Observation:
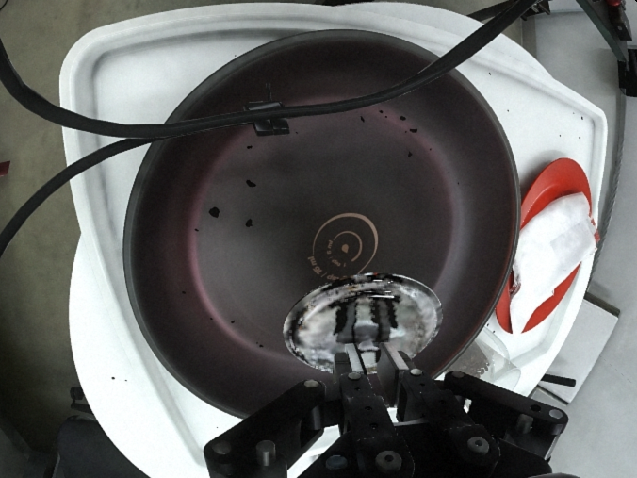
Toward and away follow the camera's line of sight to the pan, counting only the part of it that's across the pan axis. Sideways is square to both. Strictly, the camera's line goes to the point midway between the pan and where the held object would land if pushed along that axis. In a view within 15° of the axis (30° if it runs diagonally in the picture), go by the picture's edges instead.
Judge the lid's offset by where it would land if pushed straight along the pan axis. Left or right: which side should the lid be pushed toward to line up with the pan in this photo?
right
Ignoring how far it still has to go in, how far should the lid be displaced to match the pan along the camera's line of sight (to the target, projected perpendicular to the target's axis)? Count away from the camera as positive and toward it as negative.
-6 mm
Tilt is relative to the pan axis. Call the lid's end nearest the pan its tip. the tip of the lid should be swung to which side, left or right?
left
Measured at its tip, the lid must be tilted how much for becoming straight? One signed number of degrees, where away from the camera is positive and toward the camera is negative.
+4°
